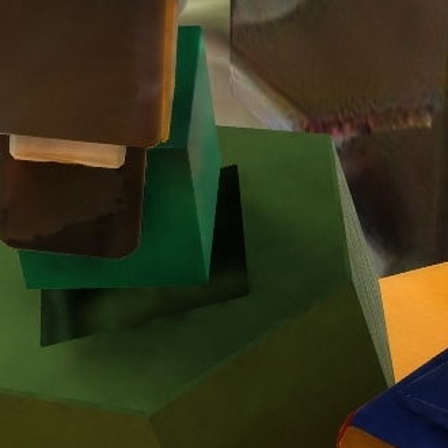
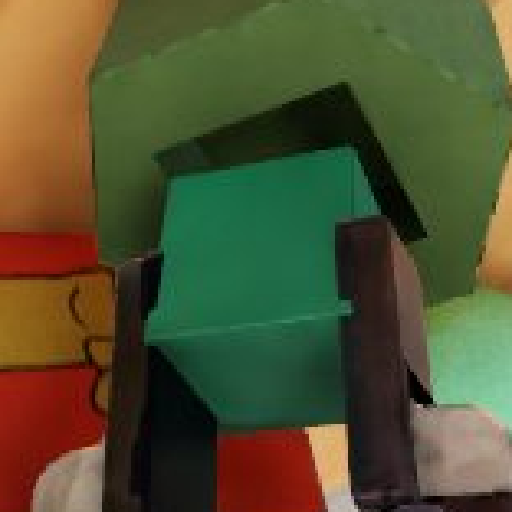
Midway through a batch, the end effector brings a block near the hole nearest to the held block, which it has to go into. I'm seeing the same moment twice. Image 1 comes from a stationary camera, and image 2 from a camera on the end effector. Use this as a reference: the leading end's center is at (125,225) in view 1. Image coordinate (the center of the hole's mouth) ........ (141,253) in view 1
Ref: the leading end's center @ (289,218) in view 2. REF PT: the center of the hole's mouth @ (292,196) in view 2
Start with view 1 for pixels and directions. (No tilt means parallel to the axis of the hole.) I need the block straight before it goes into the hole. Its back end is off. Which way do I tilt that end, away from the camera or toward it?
Away from the camera.
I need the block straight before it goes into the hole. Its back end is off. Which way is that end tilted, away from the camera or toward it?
Toward the camera.
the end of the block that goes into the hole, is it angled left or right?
left
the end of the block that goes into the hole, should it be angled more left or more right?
right
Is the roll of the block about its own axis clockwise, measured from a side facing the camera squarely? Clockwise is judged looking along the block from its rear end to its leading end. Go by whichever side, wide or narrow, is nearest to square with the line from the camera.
Yes
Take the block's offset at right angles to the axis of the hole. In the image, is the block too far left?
Yes
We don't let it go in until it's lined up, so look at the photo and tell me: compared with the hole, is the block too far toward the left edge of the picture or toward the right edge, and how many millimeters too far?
Toward the left edge, 0.7 mm
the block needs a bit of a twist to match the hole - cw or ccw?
ccw
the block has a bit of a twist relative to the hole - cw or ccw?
cw
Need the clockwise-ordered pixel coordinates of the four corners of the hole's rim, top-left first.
(42,215), (237,163), (249,295), (39,348)
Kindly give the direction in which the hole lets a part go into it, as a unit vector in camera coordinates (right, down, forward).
[0.31, 0.74, 0.60]
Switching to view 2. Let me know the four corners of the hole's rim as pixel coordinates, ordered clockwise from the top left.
(150,154), (346,80), (429,237), (247,293)
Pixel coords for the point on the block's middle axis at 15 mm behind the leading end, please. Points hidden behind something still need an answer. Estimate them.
(284,297)
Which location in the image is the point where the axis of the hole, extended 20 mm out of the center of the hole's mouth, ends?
(287,280)
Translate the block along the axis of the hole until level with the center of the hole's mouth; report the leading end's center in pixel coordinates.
(290,193)
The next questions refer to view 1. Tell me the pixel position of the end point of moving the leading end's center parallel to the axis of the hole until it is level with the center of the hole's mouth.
(137,254)
